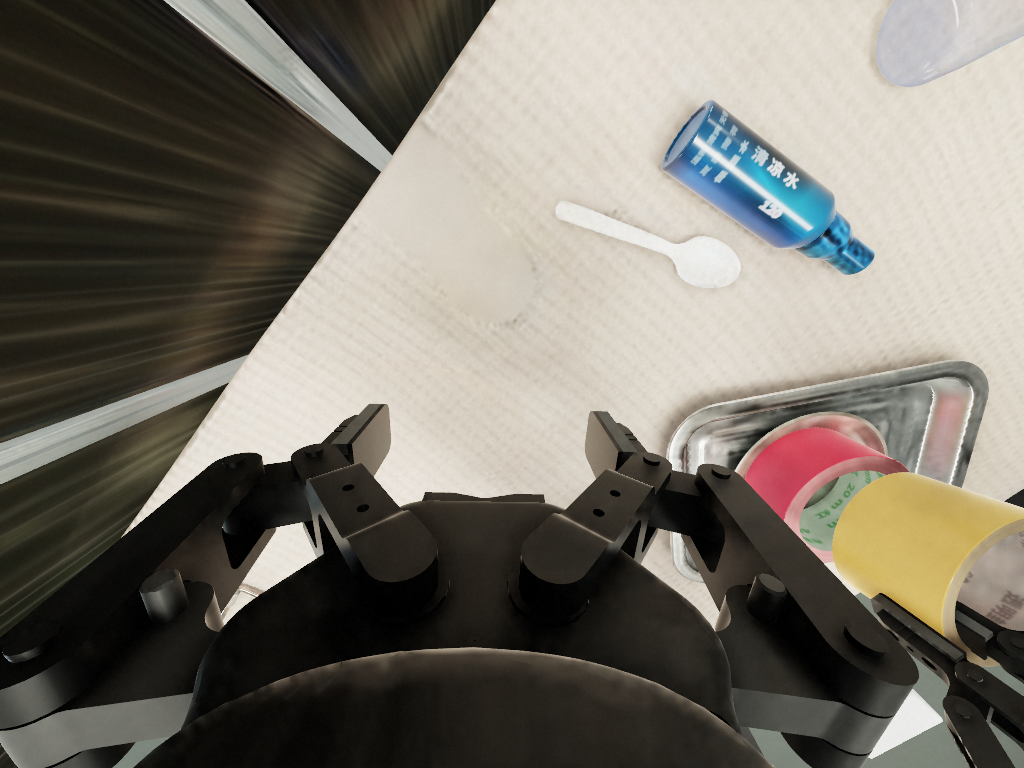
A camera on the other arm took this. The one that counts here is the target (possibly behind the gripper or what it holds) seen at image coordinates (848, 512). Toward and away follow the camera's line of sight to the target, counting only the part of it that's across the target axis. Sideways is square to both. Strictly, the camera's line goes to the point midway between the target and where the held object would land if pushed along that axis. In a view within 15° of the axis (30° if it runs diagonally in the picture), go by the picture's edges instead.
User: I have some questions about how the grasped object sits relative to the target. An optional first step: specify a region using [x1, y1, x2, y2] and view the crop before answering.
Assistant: [684, 370, 1024, 710]
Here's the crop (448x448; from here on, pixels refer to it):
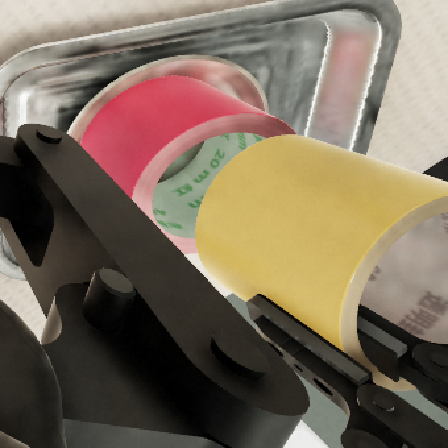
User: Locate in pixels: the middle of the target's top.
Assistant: (217, 188)
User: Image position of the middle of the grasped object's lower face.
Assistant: (270, 215)
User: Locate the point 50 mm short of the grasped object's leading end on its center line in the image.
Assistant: (412, 284)
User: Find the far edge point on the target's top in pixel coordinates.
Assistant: (269, 224)
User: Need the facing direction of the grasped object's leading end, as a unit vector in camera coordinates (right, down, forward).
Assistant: [-0.12, -0.15, 0.98]
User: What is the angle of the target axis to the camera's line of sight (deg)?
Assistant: 57°
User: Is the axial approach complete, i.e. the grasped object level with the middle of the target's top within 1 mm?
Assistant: no
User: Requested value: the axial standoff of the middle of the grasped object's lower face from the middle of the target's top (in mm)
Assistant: 25.7 mm
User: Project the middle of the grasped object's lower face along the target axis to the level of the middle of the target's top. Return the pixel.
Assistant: (223, 183)
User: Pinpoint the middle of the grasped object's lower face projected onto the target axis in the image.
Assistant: (263, 221)
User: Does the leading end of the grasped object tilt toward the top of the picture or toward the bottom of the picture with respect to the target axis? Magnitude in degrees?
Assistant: down, 11°
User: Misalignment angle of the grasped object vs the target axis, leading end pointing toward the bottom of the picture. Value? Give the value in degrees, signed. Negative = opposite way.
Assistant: 11
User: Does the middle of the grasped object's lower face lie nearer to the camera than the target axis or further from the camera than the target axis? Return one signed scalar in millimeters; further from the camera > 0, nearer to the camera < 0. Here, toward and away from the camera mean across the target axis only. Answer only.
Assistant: 0.2
